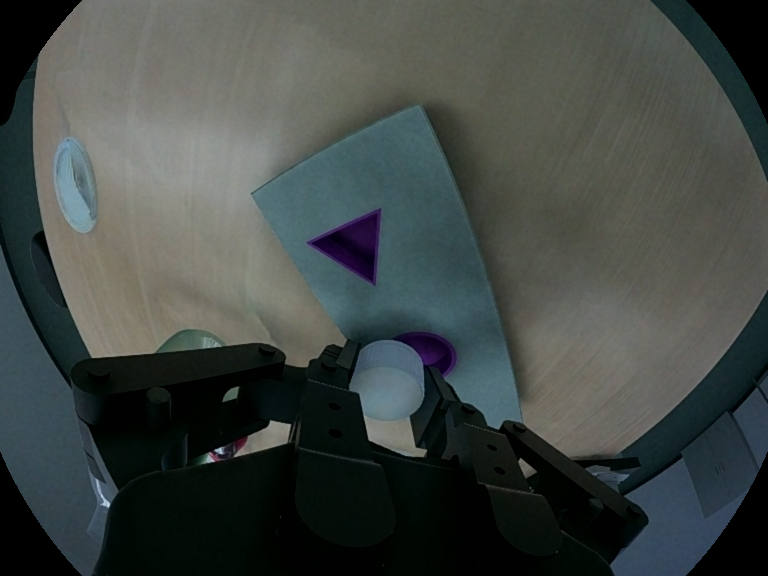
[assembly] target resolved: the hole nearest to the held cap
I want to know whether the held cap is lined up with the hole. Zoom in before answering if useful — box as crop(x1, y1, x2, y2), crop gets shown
crop(250, 220, 470, 440)
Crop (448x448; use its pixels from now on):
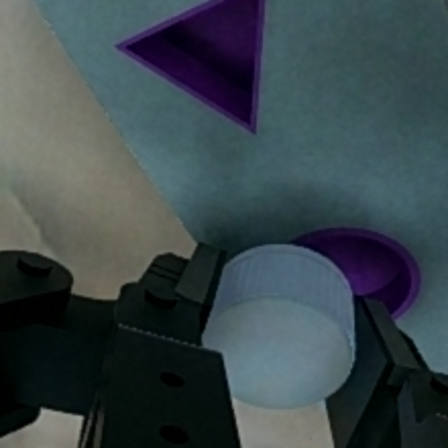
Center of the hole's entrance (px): (342, 286)
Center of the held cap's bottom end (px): (281, 305)
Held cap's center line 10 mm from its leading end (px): (278, 333)
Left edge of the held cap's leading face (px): (211, 300)
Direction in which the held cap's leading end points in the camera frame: [0.08, -0.32, 0.94]
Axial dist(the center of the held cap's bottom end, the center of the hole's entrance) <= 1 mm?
No
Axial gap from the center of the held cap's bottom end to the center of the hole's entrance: 11 mm
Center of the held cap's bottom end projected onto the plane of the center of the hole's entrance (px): (285, 270)
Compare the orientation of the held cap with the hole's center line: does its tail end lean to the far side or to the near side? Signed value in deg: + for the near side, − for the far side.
14
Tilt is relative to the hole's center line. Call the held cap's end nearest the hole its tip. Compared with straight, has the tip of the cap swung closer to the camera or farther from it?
farther
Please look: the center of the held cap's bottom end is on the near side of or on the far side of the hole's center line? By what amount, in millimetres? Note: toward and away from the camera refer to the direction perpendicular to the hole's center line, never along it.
4 mm to the near side
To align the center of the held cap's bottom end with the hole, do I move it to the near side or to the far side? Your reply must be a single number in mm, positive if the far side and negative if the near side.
4
